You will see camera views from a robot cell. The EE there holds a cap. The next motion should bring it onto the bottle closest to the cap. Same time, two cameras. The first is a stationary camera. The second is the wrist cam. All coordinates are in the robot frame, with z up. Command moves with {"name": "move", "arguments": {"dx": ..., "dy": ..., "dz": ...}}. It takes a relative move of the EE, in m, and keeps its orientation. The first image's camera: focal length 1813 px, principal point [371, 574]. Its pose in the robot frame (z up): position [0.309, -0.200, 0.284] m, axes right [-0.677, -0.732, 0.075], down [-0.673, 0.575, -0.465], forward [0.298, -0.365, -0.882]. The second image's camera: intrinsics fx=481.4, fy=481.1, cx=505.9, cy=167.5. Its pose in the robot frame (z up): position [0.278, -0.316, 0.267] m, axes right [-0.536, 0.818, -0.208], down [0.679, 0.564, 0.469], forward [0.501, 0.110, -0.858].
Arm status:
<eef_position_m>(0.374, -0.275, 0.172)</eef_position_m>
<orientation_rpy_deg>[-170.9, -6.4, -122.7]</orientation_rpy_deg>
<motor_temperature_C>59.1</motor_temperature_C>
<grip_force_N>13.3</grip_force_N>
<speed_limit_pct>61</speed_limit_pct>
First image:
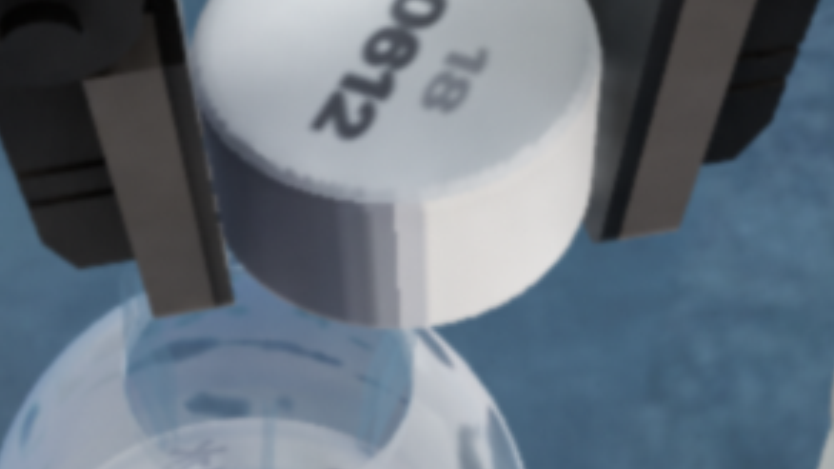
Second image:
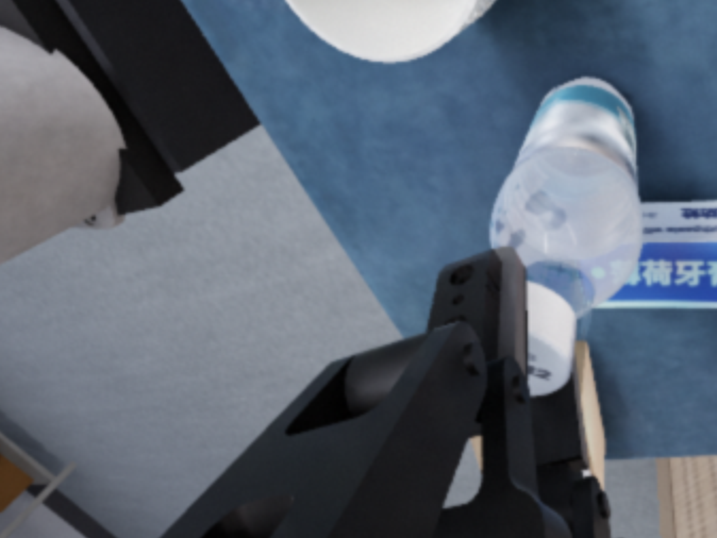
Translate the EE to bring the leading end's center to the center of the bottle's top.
{"name": "move", "arguments": {"dx": 0.003, "dy": 0.010, "dz": -0.007}}

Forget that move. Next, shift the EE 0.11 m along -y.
{"name": "move", "arguments": {"dx": 0.000, "dy": -0.110, "dz": 0.000}}
